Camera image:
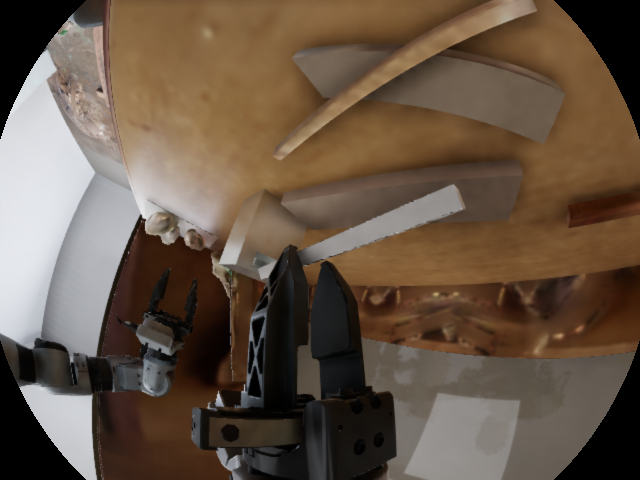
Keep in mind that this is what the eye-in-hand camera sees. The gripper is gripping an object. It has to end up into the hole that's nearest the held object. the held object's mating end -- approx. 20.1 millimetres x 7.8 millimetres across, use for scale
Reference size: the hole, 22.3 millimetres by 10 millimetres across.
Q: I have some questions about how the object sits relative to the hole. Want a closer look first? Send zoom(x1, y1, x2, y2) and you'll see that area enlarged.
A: zoom(250, 180, 380, 310)
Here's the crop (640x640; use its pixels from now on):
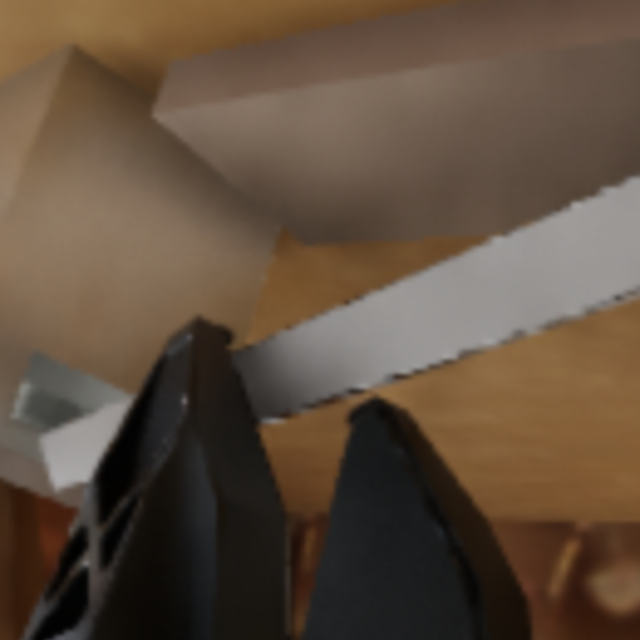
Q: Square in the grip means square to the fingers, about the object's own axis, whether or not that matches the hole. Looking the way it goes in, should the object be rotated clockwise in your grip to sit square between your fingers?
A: Yes
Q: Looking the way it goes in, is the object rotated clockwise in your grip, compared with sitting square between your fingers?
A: No
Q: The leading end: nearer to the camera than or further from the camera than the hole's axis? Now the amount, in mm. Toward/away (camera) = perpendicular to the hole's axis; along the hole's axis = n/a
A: 2.0 mm further
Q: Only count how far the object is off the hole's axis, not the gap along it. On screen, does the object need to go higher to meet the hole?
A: Yes
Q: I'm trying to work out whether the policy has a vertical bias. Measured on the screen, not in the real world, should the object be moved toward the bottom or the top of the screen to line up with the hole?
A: Top
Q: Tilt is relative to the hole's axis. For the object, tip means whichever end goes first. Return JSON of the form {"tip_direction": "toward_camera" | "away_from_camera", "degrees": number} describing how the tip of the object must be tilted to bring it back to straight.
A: {"tip_direction": "toward_camera", "degrees": 2.9}
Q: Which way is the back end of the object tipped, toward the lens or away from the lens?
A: Toward the lens
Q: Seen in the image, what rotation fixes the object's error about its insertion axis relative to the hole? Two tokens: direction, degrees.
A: clockwise 33.4
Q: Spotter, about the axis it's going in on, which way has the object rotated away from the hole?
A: Counterclockwise
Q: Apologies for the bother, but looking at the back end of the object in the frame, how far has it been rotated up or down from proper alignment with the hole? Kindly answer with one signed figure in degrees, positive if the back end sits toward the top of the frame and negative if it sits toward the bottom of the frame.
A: +11.2°
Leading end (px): (104, 447)
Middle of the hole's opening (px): (86, 411)
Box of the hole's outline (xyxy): [10, 348, 157, 470]
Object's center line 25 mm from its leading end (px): (198, 413)
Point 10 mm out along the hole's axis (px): (123, 411)
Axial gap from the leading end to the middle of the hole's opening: 1.8 mm
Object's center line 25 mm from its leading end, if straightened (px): (208, 452)
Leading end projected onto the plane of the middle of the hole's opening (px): (98, 447)
